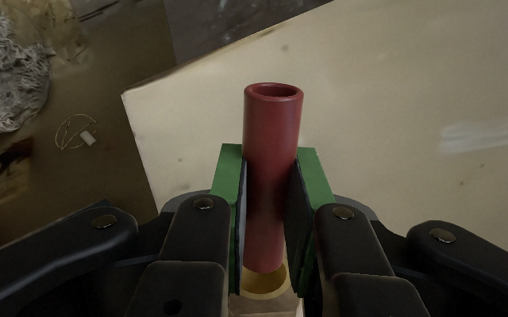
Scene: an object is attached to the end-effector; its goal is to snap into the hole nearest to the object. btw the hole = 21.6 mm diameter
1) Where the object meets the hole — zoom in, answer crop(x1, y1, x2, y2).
crop(130, 67, 380, 317)
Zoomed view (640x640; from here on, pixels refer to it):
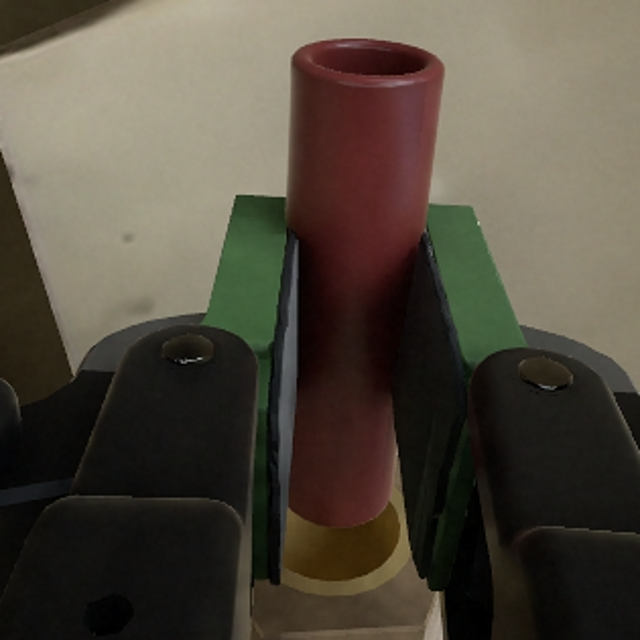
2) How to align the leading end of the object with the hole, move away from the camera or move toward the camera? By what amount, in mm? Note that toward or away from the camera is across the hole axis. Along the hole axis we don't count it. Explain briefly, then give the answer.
Leading end at [334, 485], hole at [329, 521]
Gap along the axis ≈ 5.7 mm
Pushed straight in, it lands at [332, 512]
Its miss has a component of 9.2 px away from the camera
Scale that way ≈ 4.99 px/mm
Offset = 9.2 / 4.99 = 1.8 mm
Final answer: toward, 1.8 mm
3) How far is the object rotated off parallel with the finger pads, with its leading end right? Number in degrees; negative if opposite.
0
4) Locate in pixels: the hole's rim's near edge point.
[324, 581]
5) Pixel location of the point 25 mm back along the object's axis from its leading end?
[345, 350]
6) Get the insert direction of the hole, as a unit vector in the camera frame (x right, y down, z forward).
[-0.05, 0.89, 0.46]
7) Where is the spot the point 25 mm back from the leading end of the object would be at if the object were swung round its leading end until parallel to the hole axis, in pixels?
[345, 349]
